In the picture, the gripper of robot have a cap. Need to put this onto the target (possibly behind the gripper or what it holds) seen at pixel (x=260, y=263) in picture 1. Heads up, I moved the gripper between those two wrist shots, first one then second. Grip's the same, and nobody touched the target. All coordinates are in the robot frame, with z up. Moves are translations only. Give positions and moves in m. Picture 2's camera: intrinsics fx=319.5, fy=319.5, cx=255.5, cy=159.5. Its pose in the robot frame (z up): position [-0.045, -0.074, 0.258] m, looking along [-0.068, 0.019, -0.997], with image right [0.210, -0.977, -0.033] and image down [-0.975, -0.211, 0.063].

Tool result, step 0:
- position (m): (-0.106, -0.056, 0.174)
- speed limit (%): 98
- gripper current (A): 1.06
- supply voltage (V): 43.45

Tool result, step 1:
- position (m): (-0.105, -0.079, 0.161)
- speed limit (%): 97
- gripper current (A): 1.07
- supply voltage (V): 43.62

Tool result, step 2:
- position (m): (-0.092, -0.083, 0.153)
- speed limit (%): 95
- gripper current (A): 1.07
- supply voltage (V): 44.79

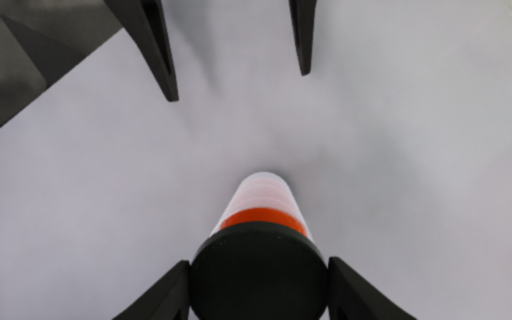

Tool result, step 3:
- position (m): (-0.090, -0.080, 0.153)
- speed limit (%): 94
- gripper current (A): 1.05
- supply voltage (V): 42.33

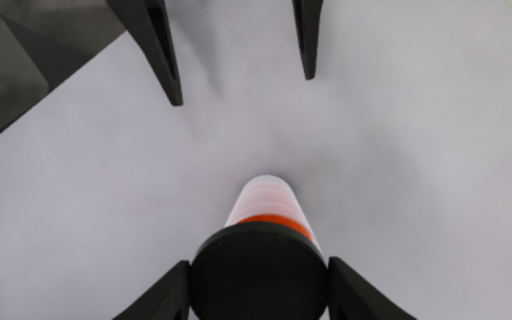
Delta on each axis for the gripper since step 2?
(0.002, 0.003, 0.000)
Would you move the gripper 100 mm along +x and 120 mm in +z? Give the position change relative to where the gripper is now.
(0.100, 0.000, 0.120)
